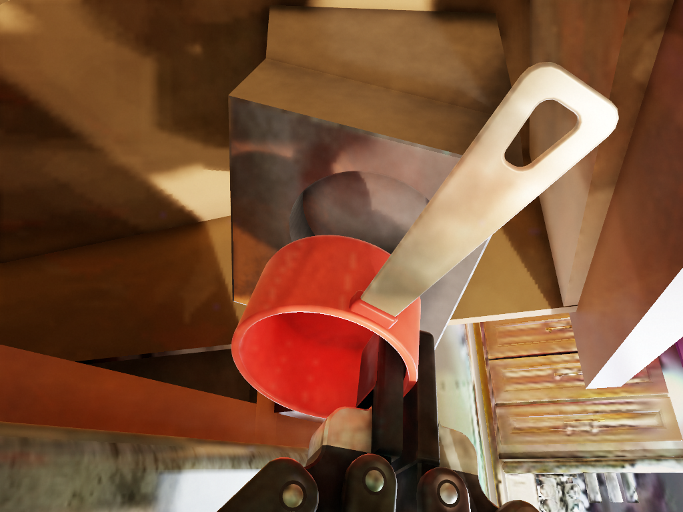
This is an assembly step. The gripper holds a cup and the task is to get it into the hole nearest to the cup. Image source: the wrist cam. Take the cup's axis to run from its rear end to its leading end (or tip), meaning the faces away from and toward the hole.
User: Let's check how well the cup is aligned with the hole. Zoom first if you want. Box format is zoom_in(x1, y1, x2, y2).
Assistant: zoom_in(190, 40, 540, 390)
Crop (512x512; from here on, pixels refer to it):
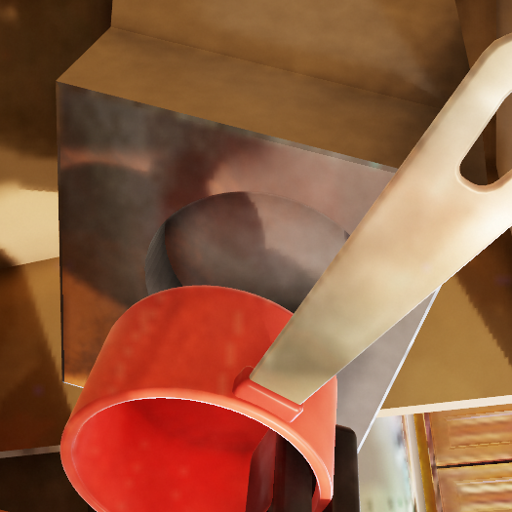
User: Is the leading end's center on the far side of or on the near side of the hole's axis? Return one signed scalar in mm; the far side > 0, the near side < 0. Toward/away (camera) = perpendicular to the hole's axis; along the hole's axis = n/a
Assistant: 5
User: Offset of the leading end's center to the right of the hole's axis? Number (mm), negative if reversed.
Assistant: -3
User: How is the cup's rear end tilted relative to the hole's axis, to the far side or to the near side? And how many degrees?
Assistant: 1° to the near side
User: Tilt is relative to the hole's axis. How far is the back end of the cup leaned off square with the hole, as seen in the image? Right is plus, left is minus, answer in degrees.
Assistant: 3°
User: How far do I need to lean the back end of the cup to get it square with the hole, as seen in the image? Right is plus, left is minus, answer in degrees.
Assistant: -3°
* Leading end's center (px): (220, 368)
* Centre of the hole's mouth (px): (257, 294)
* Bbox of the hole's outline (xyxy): [144, 191, 378, 377]
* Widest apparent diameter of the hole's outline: 238 px
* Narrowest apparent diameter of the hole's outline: 179 px
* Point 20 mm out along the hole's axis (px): (240, 351)
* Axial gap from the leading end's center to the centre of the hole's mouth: 23 mm
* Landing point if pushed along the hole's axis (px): (241, 304)
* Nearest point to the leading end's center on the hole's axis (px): (237, 359)
